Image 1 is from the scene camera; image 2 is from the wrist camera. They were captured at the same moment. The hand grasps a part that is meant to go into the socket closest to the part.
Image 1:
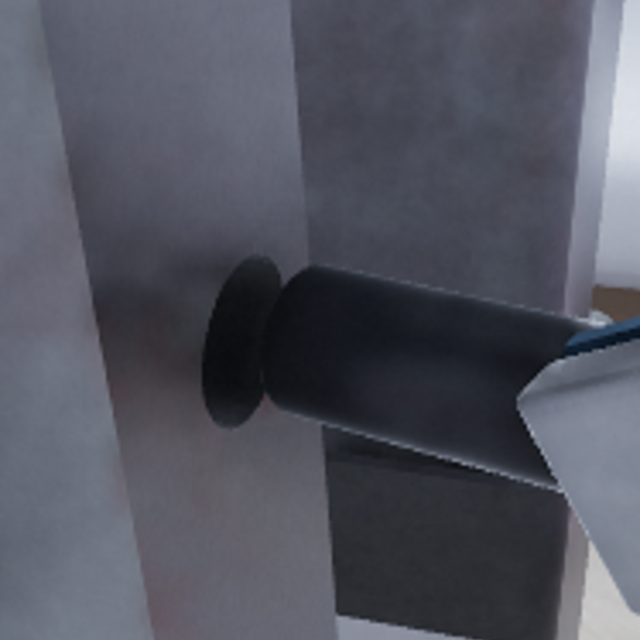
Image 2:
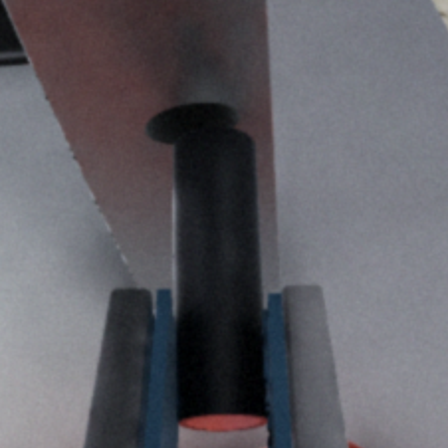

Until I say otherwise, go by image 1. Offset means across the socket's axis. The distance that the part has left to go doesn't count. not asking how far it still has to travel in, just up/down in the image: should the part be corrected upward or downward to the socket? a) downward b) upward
a

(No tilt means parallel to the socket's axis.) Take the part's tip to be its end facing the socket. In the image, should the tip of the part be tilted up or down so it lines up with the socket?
down

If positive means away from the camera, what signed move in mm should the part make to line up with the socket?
-3.0 mm

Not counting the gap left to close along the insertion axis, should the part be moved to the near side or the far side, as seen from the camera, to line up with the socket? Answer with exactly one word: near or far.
near

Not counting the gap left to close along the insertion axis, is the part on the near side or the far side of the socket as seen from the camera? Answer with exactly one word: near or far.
far

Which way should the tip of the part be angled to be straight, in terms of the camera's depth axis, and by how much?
Toward the camera, 8°

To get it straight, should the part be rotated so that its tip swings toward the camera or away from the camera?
Toward the camera

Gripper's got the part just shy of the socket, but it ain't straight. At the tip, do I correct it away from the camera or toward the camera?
Toward
